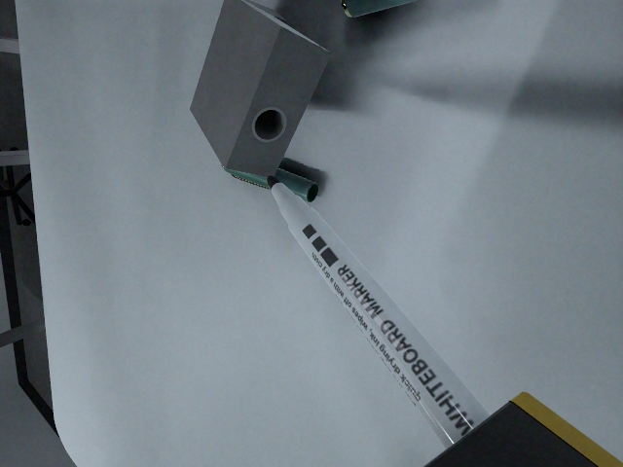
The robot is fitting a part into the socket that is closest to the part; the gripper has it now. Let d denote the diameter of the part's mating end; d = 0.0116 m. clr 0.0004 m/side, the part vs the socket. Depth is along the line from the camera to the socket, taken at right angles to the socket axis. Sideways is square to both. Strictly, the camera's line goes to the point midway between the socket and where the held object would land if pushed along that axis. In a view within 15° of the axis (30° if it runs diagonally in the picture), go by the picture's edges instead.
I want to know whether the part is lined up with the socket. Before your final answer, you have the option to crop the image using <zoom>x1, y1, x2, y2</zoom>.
<zoom>200, 100, 400, 300</zoom>
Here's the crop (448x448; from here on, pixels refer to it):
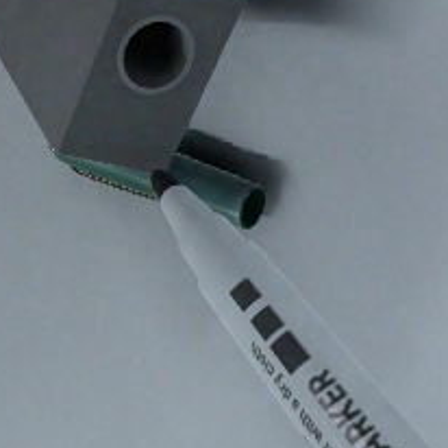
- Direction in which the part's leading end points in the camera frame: [-0.48, -0.61, 0.63]
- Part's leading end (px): (154, 172)
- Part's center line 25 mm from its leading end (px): (218, 254)
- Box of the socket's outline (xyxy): [123, 21, 188, 88]

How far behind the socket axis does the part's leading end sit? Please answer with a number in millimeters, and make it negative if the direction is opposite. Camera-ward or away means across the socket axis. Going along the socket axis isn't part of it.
11.6

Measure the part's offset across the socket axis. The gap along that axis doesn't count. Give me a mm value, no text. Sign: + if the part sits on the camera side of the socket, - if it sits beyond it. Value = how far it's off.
-11.6
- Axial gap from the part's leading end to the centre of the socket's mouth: 9.9 mm
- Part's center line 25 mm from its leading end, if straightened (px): (213, 255)
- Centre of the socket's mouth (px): (156, 56)

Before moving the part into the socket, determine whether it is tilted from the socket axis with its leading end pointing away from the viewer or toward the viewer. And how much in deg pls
0.9 degrees toward
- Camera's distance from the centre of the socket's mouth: 14.8 cm
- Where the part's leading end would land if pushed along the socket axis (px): (134, 144)
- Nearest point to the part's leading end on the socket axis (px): (178, 81)
